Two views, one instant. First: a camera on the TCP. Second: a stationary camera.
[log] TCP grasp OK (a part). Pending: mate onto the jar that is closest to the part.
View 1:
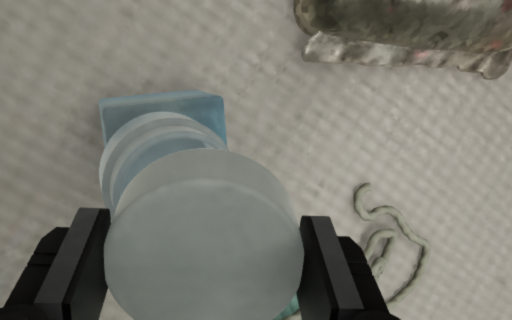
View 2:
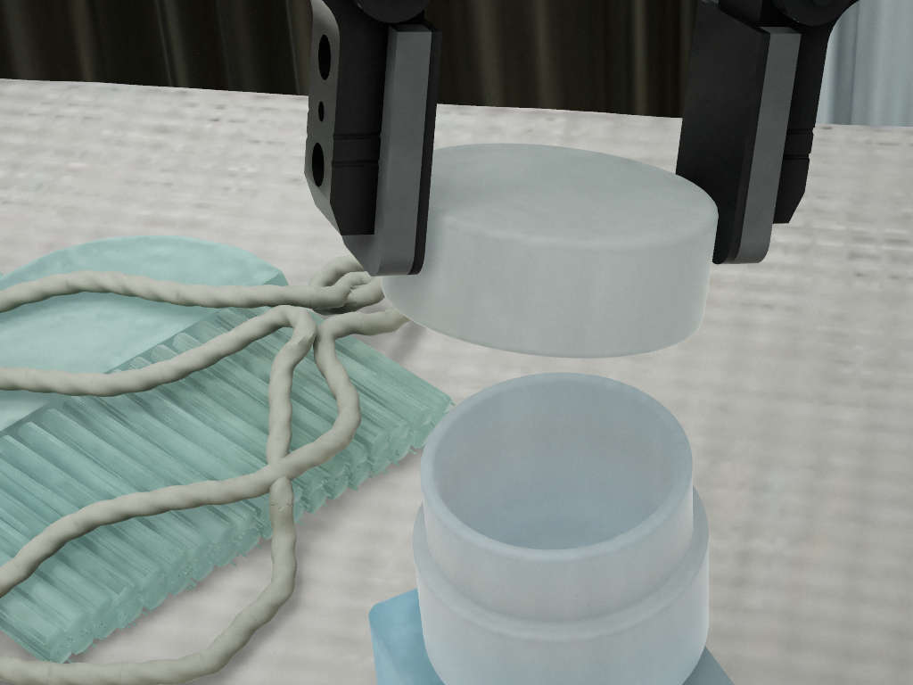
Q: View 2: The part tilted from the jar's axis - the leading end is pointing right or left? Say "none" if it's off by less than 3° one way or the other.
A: Left
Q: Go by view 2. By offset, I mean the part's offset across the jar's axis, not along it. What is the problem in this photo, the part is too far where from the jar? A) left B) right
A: A
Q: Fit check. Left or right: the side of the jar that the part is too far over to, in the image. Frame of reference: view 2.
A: Left
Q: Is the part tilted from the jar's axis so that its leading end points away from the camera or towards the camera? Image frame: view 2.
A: Towards
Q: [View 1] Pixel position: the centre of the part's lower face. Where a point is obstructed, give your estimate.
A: (206, 228)
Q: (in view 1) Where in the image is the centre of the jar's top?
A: (181, 196)
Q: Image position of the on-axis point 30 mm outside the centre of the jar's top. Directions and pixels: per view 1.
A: (201, 223)
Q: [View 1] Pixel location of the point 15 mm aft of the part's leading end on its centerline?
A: (205, 261)
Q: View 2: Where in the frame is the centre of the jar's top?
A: (555, 459)
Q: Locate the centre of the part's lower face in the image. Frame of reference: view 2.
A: (541, 300)
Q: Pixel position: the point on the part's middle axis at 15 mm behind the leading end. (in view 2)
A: (552, 208)
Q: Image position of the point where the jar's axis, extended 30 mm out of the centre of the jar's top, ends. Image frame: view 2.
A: (547, 320)
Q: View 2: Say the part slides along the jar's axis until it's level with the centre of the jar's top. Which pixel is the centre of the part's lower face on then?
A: (551, 460)
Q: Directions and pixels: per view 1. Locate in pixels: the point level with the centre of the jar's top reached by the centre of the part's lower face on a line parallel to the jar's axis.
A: (183, 196)
